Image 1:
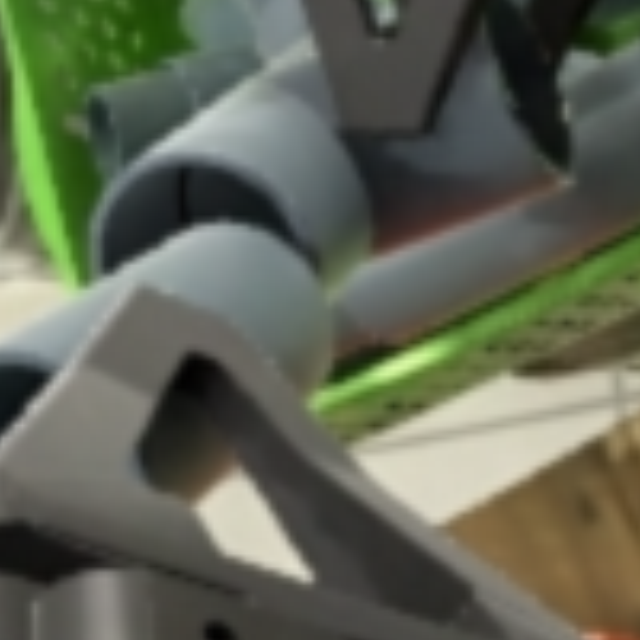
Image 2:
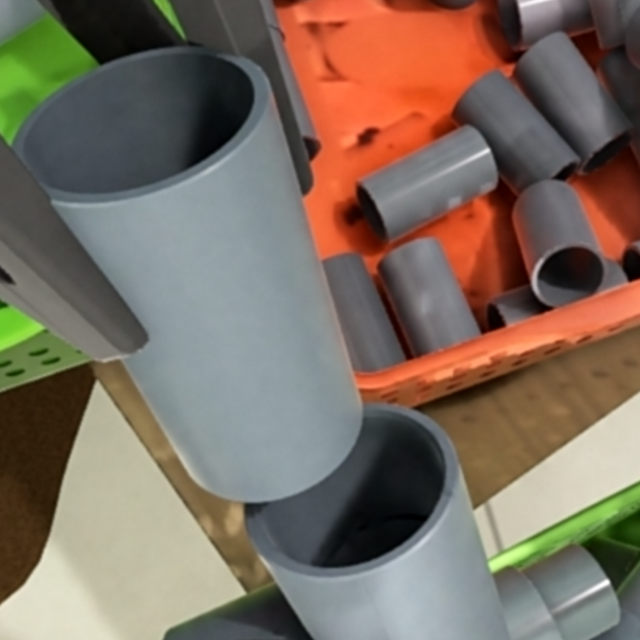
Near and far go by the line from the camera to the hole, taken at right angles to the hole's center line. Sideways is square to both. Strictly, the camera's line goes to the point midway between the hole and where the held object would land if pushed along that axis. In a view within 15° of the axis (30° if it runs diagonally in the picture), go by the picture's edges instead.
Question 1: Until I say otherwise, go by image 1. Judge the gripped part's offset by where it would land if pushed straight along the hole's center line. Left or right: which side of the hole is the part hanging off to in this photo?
right

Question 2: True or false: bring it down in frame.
False

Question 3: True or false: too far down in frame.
True

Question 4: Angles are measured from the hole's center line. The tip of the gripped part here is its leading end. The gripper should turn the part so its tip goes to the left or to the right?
So the tip goes to the left.

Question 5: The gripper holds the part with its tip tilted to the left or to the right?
The tip is tilted to the right.

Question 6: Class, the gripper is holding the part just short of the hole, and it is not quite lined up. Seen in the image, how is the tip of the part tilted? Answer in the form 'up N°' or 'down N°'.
down 3°

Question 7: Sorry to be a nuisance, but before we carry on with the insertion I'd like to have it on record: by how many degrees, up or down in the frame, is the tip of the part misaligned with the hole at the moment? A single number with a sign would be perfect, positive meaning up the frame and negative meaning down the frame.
-3°

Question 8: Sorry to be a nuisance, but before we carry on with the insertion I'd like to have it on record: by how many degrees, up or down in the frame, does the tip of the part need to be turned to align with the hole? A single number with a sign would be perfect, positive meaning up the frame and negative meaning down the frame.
+3°
